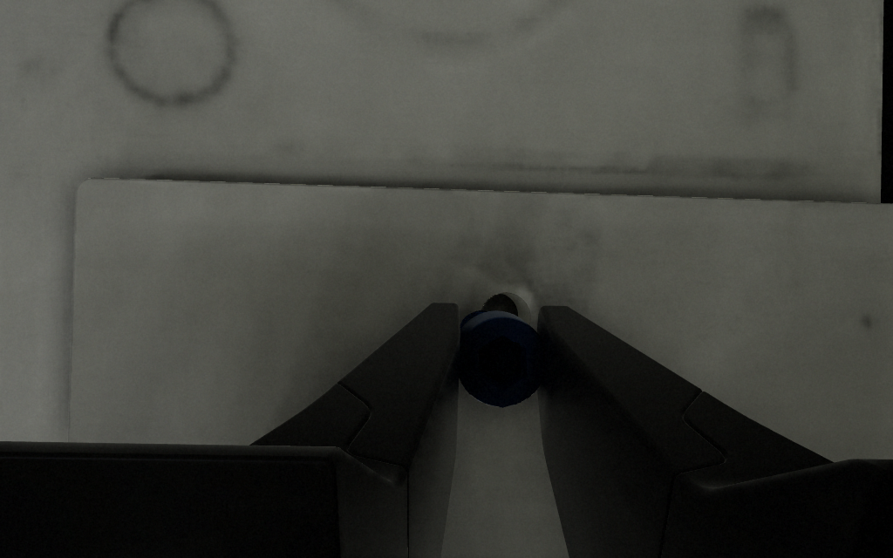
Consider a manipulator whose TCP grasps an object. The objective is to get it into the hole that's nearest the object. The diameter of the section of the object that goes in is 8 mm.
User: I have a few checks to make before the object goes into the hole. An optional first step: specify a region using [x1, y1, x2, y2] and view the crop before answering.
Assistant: [380, 220, 580, 420]
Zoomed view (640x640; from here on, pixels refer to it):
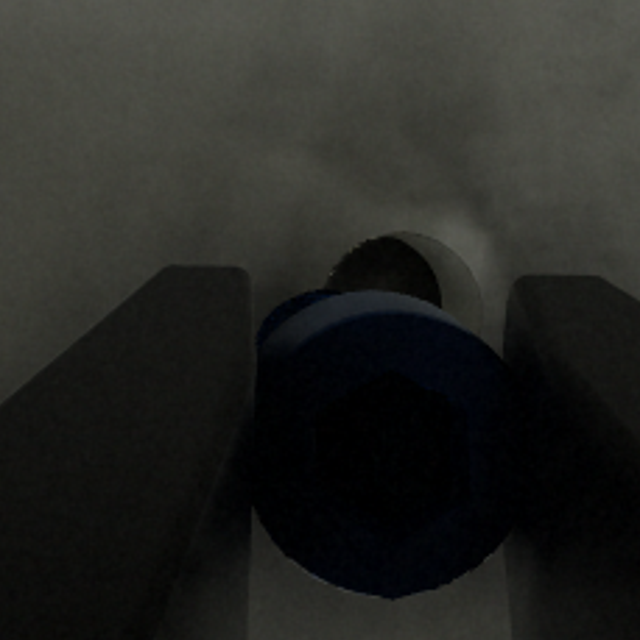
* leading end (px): (322, 361)
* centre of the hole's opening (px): (401, 314)
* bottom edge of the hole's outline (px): (401, 395)
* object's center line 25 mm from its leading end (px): (383, 444)
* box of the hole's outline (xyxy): [323, 234, 480, 393]
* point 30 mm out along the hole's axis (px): (503, 341)
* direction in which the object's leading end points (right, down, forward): [-0.06, -0.07, 1.00]
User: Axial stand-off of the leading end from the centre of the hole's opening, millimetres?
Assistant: Hard to tell when looking along the axis: probably 0 to 14 mm. A look from the side would help.
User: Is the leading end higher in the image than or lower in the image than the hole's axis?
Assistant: lower
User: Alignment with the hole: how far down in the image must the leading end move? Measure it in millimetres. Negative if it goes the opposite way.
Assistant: -2.5
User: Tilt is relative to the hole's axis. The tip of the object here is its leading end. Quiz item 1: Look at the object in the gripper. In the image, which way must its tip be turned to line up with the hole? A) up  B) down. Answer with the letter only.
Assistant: B
